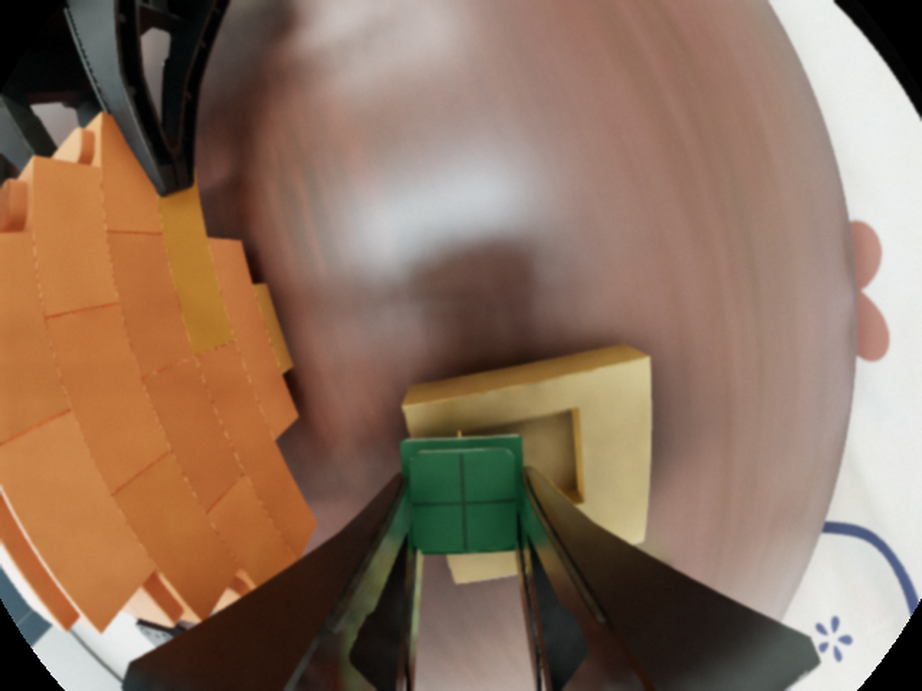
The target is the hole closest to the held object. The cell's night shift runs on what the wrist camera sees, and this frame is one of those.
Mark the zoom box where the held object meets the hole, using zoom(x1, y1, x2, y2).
zoom(290, 291, 690, 691)
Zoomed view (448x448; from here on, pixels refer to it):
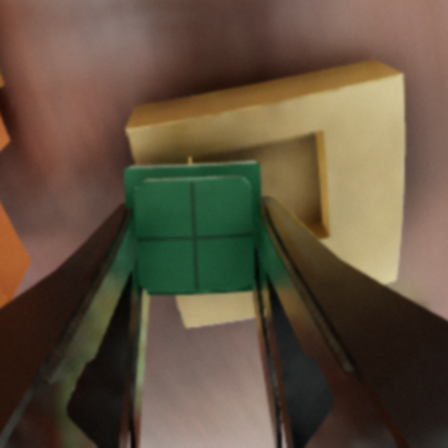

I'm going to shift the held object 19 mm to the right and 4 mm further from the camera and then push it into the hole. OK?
Not yet. Tilt the held object's tail end 2.8° to the left and 22.5° further from the camera, pivoting on its leading end. Roll it 8.4° anticlockwise, as seen from its tail end. Then make that move, and guide it straight in.

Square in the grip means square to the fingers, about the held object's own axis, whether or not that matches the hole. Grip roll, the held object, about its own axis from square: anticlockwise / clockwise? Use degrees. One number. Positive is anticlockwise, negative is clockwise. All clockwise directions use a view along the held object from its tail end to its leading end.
-0.6

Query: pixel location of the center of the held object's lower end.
(195,224)

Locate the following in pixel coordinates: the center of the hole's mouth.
(265,202)

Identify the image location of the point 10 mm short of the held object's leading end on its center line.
(194,233)

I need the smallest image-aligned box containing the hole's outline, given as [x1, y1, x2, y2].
[188, 129, 330, 262]

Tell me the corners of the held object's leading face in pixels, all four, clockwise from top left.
(130,165), (254,160), (258,277), (137,282)

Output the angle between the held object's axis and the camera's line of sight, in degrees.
12.4

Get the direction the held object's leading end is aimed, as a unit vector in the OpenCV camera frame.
[0.02, 0.19, 0.98]

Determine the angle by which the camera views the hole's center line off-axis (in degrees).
33.6

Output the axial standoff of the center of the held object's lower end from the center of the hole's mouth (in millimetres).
11

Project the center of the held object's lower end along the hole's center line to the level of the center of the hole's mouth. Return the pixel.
(194,202)
